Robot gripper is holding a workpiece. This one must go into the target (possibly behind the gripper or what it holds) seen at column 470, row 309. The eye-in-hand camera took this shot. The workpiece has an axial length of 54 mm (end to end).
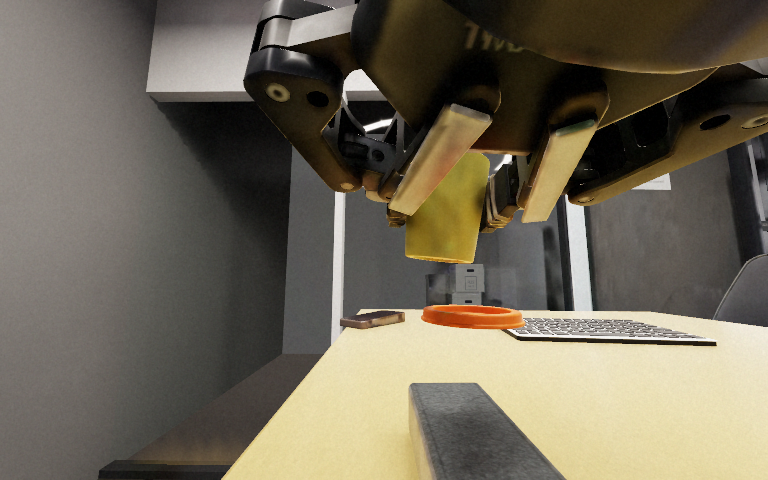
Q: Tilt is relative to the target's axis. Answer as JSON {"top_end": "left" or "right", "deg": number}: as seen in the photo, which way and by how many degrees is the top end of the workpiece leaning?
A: {"top_end": "right", "deg": 6}
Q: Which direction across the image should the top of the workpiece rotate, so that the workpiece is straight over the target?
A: Left
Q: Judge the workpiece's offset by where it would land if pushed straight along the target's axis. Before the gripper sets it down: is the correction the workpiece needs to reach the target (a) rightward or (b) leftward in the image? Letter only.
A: a
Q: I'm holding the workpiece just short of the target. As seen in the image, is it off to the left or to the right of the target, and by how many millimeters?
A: To the left, 16.2 mm
